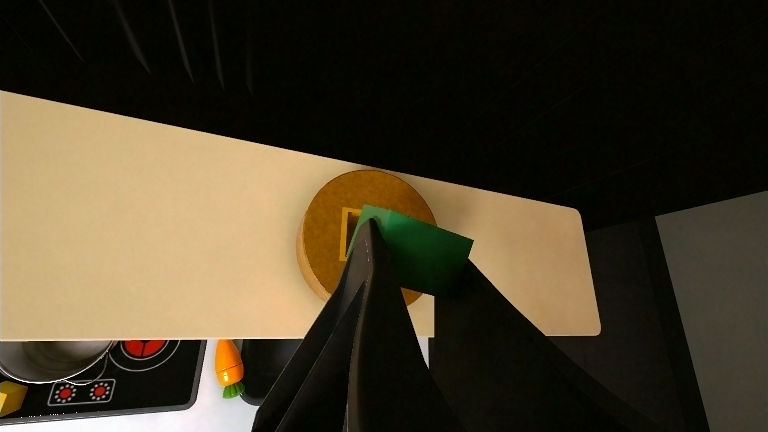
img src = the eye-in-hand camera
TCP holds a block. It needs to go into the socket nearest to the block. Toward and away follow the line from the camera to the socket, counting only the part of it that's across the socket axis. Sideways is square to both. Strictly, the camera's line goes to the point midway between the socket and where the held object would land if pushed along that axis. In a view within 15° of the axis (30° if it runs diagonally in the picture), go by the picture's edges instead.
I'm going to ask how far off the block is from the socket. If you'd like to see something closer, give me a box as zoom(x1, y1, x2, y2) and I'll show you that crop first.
zoom(270, 150, 450, 330)
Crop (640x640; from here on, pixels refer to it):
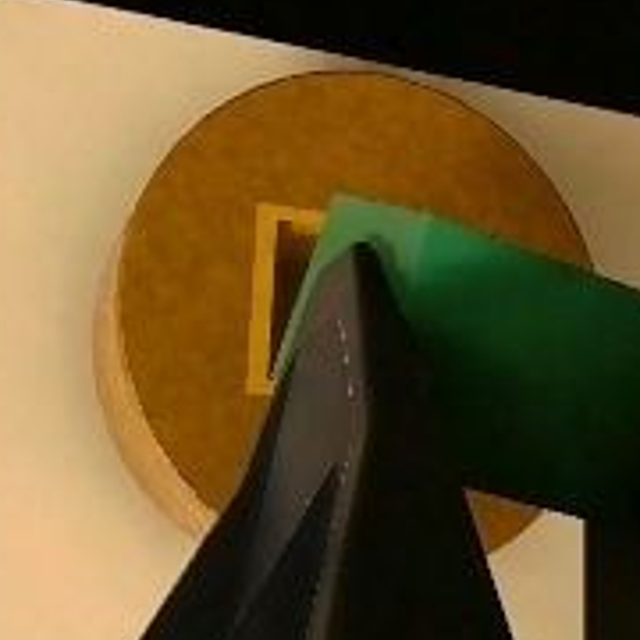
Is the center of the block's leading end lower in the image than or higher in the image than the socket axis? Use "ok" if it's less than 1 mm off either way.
Lower
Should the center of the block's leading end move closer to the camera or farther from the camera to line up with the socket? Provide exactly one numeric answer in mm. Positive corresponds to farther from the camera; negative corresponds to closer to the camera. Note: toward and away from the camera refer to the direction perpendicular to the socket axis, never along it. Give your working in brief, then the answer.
Leading end at (427, 324), socket at (383, 310)
Gap along the axis ≈ 33.7 mm
Pushed straight in, it lands at (346, 363)
Its miss has a component of 57.6 px closer to the camera
Scale that way ≈ 5.44 px/mm
Offset = 57.6 / 5.44 = 10.6 mm
Answer: 10.6
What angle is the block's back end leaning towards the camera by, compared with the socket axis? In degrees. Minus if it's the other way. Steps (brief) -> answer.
Leading end at (427, 324)
30 mm back along its center line: (519, 370)
If it were straight, that would be at (532, 272)
The difference has a component of 47.8 px closer to the camera
At about 7.51 px/mm, that's 47.8 / 7.51 = 6.4 mm
Its back end leans asin(6.4 / 30) = 12° that way, so its leading end points farther from the camera
Answer: 12
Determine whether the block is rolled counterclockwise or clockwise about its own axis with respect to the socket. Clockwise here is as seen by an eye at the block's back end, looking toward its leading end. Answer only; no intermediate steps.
Clockwise
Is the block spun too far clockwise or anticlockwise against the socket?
clockwise
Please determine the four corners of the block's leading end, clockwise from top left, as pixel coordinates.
(334, 191), (570, 276), (513, 445), (270, 376)
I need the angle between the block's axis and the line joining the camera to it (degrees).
23 degrees
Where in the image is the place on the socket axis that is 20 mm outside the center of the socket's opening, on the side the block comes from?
(430, 283)
